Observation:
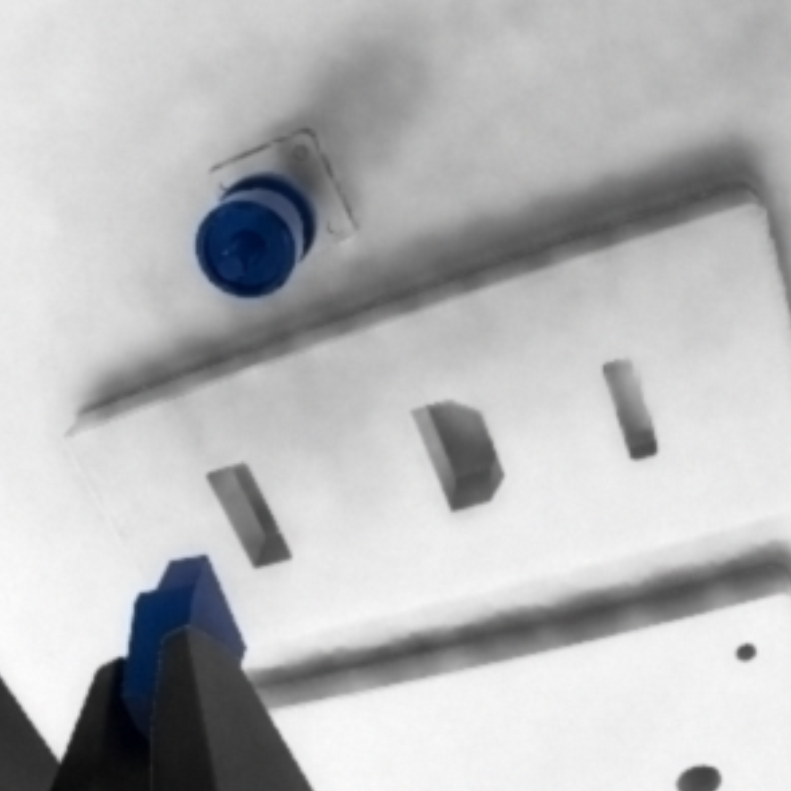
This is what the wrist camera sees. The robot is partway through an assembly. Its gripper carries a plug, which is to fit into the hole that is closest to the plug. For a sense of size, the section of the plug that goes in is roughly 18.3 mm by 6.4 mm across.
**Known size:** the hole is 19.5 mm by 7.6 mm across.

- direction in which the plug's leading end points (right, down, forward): [0.26, -0.54, 0.80]
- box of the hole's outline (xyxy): [204, 461, 293, 568]
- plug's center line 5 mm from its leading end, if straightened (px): x=200, y=625
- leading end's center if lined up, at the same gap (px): x=221, y=582
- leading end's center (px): x=208, y=605
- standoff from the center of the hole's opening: 19.1 mm
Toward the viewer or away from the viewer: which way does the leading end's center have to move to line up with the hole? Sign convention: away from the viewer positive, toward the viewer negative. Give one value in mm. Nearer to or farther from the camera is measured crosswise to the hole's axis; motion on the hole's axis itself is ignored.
-5.3
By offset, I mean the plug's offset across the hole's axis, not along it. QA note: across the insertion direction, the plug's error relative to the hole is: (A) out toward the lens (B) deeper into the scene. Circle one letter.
B
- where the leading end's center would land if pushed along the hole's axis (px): x=237, y=539
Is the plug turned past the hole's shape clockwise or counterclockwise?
clockwise
